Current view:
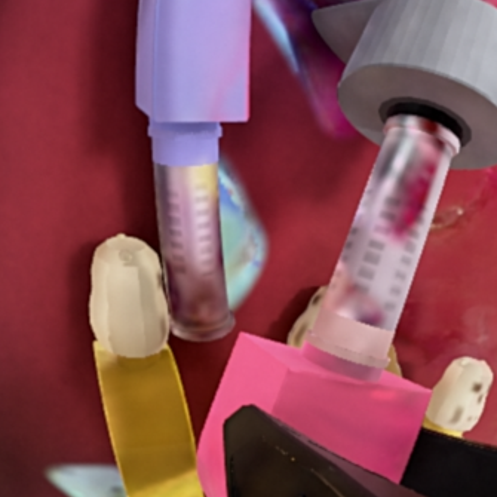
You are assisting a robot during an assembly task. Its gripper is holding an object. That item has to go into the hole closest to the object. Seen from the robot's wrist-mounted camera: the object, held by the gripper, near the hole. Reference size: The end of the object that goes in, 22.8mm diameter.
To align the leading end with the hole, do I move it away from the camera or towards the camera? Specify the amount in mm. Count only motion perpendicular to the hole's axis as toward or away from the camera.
0.3 mm towards
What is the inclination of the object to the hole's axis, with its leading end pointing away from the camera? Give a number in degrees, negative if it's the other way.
-6.5
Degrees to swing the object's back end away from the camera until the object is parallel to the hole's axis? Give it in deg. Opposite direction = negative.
-6.5
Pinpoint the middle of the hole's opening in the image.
(424, 125)
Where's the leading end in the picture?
(423, 131)
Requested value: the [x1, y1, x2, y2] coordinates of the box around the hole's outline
[386, 101, 463, 145]
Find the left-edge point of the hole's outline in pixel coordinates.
(386, 112)
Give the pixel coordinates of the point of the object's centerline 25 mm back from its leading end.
(396, 209)
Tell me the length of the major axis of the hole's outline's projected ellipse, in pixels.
79
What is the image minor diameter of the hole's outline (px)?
37
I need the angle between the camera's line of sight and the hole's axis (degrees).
61.9
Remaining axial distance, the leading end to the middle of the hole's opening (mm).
2.1 mm
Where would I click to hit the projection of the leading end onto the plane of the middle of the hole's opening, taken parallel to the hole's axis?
(425, 126)
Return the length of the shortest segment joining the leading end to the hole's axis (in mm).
0.4
